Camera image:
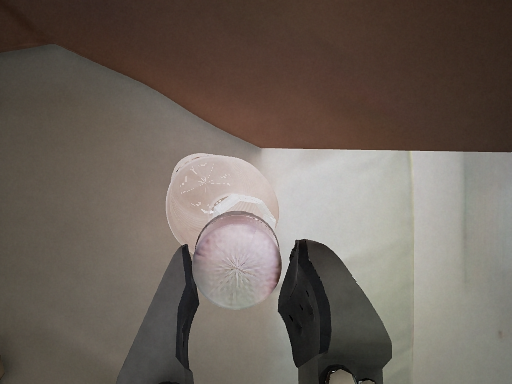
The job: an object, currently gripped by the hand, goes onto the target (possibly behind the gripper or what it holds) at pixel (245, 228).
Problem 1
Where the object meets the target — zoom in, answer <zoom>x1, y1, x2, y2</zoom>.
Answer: <zoom>160, 170, 340, 350</zoom>
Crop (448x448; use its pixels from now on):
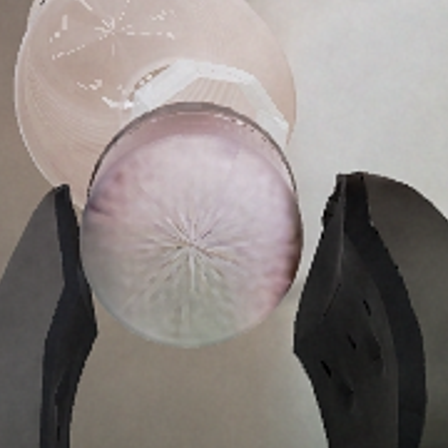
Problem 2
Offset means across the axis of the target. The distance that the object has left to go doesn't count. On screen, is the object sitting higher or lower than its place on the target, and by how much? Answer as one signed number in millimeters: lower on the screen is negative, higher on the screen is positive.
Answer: -7.2 mm
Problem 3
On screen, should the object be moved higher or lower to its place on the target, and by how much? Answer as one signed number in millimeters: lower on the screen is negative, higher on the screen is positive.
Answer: +7.2 mm
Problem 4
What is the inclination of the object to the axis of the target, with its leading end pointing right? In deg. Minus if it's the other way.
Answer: +9
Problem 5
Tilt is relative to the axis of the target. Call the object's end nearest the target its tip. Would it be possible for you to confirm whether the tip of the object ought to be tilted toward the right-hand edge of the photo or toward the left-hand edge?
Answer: It ought to be tilted toward the left-hand edge.
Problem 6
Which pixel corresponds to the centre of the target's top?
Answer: (213, 144)
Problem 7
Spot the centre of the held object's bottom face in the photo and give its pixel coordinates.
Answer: (192, 204)
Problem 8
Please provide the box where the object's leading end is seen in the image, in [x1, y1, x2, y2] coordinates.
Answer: [87, 101, 295, 305]
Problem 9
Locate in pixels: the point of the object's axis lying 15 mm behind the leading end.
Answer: (195, 232)
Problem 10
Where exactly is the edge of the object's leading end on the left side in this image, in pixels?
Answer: (87, 206)
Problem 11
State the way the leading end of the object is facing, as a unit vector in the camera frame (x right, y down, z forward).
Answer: [-0.07, -0.11, 0.99]
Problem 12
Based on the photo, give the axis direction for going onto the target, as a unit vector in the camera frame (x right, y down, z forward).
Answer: [-0.24, -0.09, 0.97]
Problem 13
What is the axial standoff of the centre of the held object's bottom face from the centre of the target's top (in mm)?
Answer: 11.4 mm
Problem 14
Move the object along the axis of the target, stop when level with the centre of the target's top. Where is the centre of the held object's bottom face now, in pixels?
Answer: (180, 188)
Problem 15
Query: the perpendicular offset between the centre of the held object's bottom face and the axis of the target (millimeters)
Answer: 9.4 mm
